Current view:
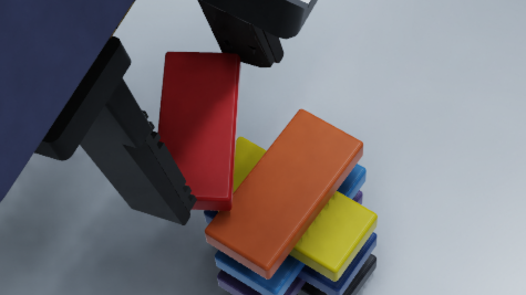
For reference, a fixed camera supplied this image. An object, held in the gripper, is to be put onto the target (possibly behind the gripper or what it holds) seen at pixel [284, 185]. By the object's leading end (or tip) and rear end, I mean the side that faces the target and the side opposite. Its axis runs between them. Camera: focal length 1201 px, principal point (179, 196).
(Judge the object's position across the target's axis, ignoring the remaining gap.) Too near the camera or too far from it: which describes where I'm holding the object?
Too far from it.
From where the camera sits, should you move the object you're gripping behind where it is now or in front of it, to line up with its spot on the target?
In front
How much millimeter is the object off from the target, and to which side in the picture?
20 mm to the left
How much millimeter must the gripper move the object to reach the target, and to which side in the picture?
20 mm to the right
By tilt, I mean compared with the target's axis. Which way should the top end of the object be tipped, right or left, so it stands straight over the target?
It should be tipped left.
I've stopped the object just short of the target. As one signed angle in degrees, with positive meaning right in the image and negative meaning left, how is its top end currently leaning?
2°
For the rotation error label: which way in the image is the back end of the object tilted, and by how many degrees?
Right, 2°
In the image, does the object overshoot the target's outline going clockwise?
No.
